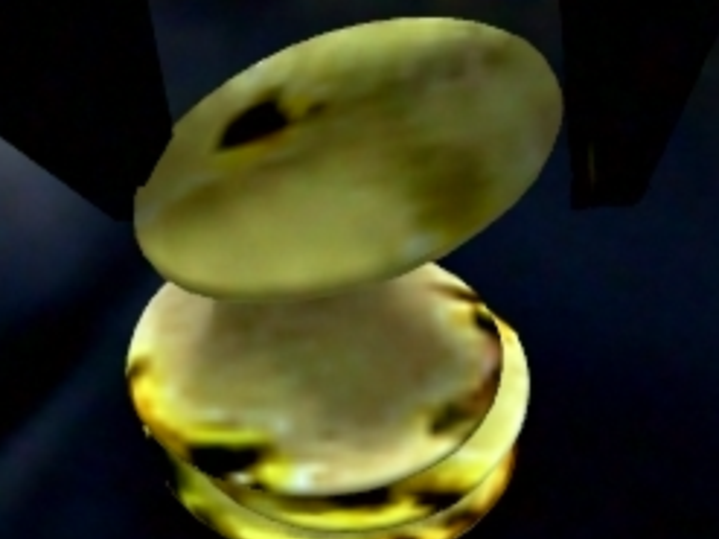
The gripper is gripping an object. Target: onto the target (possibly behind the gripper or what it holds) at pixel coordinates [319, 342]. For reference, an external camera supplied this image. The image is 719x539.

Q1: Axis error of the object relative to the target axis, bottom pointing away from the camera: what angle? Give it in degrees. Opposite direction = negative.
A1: -3
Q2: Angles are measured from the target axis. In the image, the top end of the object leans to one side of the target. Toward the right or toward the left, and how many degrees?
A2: Toward the left, 17°
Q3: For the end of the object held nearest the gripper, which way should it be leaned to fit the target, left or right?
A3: right
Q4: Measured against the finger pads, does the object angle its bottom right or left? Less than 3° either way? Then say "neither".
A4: right
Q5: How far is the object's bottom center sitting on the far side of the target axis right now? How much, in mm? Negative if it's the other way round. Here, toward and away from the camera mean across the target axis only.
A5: 1.0
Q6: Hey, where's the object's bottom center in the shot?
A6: (346, 172)
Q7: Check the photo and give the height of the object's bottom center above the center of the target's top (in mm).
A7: 15.7 mm
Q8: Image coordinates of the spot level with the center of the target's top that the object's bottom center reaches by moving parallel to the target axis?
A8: (347, 335)
